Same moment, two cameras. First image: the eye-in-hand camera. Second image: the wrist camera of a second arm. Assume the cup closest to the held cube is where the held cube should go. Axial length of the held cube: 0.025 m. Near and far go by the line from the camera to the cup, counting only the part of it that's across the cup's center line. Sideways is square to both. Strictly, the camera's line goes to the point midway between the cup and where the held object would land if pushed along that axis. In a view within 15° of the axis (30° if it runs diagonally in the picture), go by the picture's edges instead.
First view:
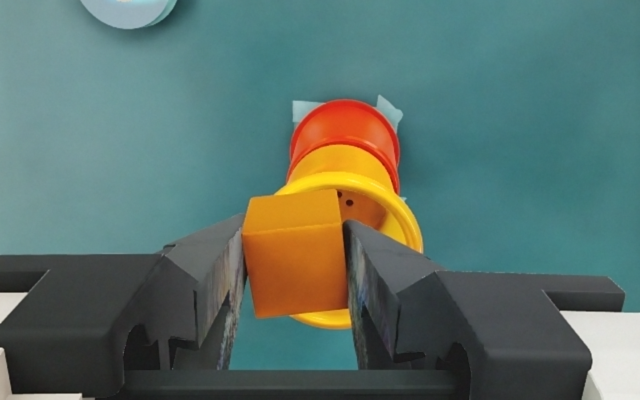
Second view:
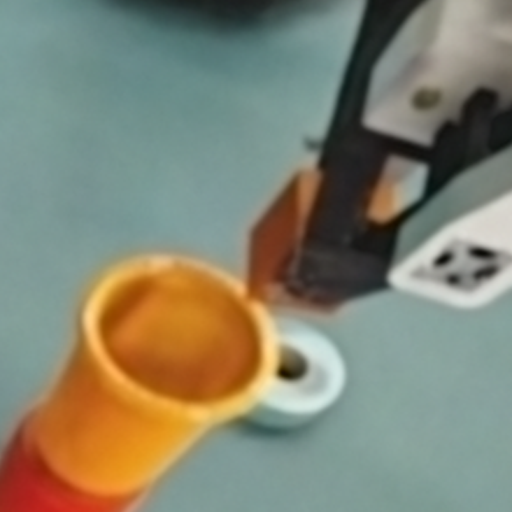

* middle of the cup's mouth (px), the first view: (335, 258)
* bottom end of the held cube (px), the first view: (298, 231)
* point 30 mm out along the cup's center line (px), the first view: (331, 306)
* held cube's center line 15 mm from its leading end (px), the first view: (297, 255)
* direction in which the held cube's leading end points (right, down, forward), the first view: [-0.02, -0.36, 0.93]
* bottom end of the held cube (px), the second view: (289, 273)
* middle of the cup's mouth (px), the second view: (178, 331)
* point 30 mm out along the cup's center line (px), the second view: (232, 261)
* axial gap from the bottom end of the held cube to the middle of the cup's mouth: 21.4 mm
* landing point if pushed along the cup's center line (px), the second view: (246, 322)
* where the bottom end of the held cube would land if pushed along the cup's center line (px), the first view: (304, 204)
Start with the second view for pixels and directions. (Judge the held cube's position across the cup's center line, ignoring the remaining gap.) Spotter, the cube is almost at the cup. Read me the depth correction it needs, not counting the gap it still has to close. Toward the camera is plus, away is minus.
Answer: +17.0 mm
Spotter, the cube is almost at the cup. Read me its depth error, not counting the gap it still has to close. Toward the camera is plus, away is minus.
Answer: -17.0 mm
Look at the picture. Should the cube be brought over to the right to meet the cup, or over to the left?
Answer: left
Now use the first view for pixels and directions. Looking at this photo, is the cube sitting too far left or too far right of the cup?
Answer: It's sitting too far left.
